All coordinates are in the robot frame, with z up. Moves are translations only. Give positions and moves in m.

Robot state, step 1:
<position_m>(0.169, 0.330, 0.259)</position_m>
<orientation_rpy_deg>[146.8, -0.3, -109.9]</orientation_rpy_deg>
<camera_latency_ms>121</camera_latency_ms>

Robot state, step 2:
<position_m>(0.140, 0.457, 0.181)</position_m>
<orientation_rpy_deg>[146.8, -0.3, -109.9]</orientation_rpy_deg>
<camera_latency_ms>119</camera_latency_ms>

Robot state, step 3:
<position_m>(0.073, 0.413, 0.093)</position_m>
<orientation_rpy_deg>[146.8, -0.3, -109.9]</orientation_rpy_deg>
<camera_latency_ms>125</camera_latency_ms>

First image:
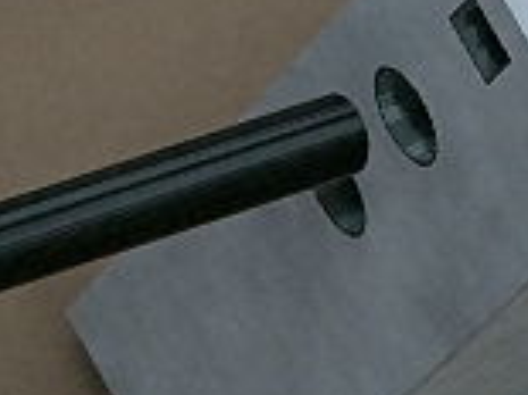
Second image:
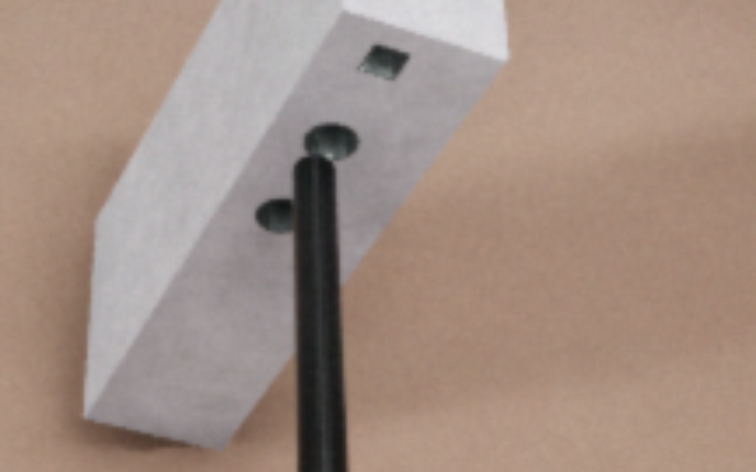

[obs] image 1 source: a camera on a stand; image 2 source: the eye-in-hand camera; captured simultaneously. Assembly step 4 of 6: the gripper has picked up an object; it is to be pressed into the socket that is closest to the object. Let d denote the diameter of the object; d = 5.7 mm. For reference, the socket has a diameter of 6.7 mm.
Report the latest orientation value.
[146.8, -0.3, -109.9]
